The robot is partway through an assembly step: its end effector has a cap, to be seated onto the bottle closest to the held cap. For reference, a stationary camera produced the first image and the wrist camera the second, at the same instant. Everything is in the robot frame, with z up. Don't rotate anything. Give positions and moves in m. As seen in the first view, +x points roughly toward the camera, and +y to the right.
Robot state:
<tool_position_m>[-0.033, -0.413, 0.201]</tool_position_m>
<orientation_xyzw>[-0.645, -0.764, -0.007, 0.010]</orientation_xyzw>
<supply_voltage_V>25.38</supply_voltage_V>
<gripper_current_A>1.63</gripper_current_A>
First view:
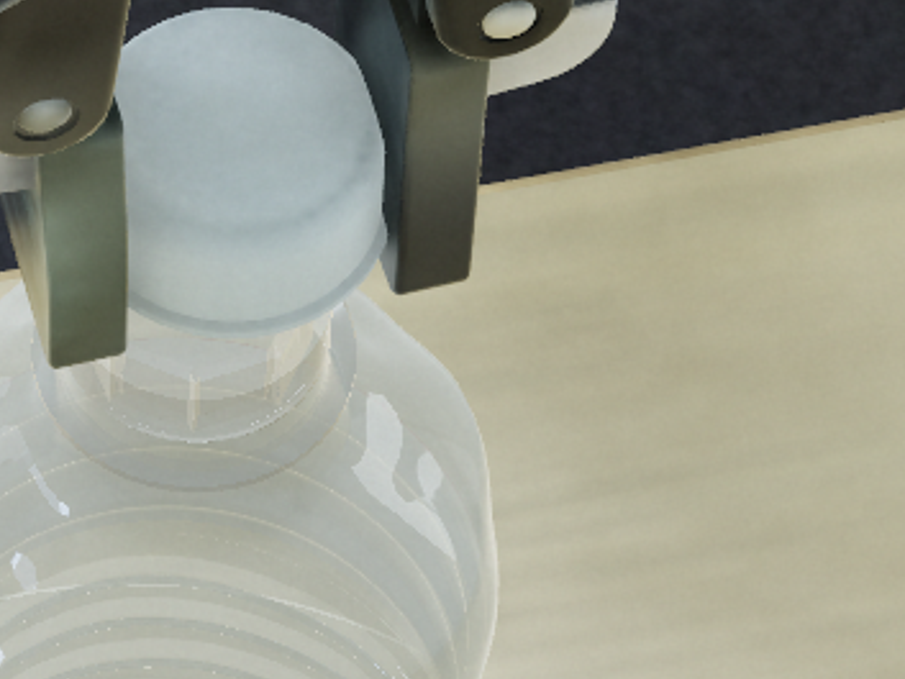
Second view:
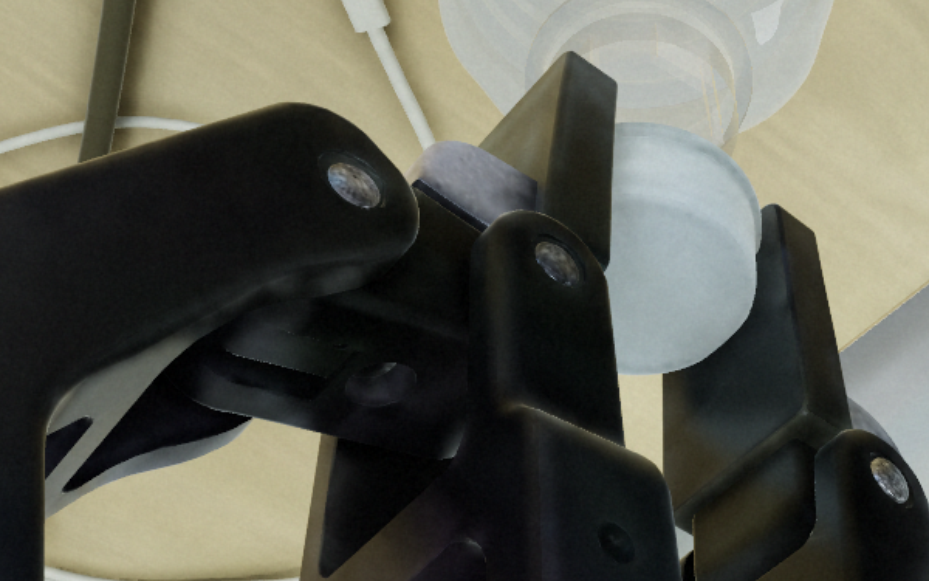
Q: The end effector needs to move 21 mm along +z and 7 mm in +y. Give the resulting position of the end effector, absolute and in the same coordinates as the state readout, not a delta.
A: [-0.033, -0.406, 0.222]
